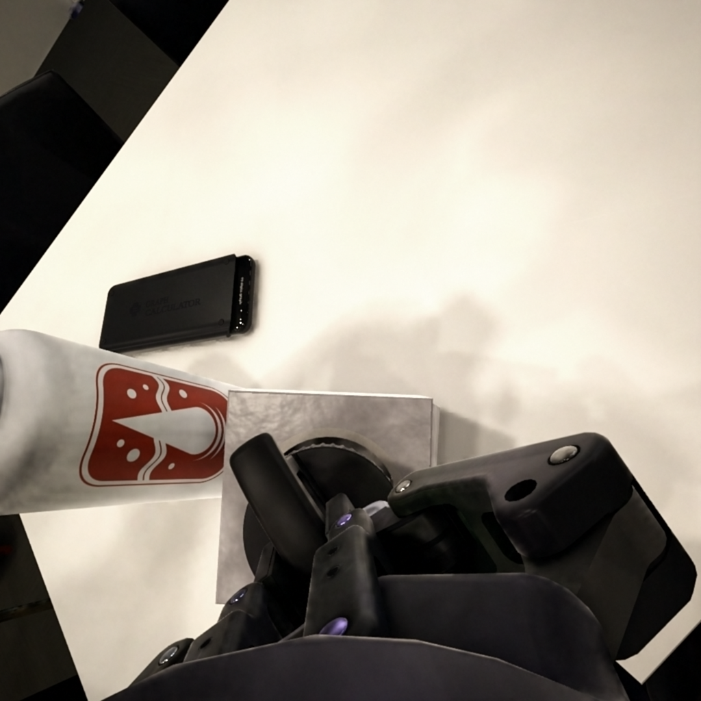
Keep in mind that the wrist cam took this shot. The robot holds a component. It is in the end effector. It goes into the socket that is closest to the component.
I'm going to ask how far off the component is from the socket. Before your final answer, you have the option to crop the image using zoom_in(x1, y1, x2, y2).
zoom_in(190, 330, 500, 640)
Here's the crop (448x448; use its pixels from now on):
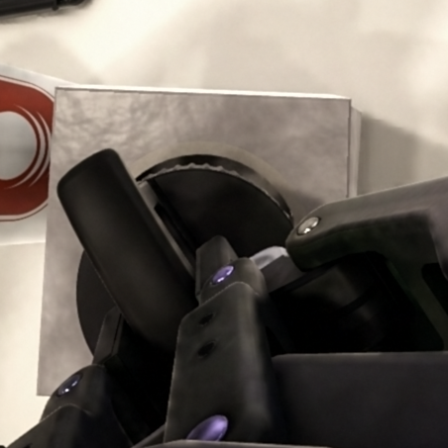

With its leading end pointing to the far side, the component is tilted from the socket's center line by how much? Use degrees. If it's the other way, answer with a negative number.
3.9

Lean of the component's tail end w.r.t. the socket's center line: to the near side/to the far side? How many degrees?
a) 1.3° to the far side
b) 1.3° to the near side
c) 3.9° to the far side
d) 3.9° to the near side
d

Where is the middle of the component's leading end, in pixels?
(195, 268)

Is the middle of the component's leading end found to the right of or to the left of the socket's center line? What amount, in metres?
left, 0.0009 m

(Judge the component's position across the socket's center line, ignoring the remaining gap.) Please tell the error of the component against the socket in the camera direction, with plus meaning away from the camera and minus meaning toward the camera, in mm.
-0.8 mm

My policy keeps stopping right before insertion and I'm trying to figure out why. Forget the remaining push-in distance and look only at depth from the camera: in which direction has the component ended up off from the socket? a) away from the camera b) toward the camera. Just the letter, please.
b

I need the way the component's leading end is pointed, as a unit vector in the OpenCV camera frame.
[-0.05, 0.13, 0.99]

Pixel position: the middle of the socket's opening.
(199, 257)

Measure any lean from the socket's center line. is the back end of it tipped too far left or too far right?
right

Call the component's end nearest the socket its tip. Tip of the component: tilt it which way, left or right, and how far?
2.0° to the right

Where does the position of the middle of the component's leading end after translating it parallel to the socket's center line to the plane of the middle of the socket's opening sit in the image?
(197, 254)

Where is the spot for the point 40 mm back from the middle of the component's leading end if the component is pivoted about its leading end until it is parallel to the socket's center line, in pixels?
(185, 317)

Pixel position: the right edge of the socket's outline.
(300, 276)

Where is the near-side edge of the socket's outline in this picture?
(218, 155)
